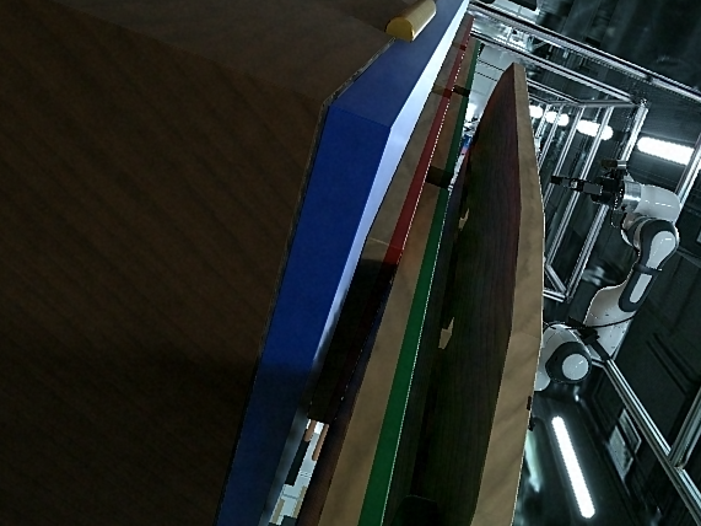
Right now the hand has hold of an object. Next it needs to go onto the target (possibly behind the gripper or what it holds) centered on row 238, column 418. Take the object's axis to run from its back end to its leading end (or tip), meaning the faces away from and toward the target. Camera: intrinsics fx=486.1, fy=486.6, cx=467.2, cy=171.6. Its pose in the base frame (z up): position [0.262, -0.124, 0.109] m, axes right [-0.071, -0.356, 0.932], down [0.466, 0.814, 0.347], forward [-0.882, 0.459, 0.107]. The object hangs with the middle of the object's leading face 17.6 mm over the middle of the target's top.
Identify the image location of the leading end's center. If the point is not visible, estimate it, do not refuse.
x=456, y=255
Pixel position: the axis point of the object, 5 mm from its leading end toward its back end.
x=467, y=259
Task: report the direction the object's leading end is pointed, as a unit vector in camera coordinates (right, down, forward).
[-0.93, -0.36, -0.10]
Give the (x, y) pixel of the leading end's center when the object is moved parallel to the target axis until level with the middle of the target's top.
x=416, y=241
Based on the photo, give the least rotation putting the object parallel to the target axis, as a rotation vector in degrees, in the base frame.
[0, -1, 0]
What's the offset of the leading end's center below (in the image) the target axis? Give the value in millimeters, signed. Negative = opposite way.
1.4
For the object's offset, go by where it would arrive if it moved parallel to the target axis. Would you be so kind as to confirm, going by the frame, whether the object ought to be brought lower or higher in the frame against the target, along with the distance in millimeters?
Higher, 1.4 mm
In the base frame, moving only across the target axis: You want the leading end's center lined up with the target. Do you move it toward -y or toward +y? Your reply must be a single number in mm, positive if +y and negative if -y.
-3.7
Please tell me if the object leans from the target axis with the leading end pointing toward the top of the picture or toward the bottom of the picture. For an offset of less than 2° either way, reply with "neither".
neither
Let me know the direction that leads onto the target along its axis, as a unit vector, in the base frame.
[0.00, 0.00, -1.00]
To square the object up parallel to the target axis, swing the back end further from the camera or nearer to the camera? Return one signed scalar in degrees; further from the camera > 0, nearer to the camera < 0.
0
